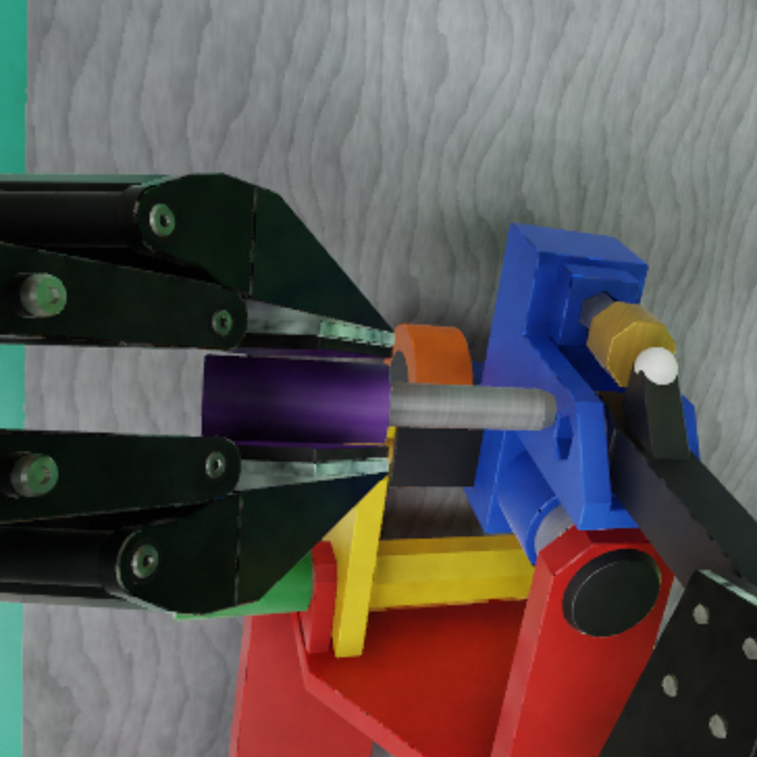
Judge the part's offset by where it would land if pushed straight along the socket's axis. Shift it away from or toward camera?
Away
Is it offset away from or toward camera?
Toward
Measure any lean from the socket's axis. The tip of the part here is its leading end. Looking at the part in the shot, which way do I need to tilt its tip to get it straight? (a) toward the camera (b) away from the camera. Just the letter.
b
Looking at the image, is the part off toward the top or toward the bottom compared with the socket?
It's off toward the top of the image.
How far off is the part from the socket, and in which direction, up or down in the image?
5 mm up
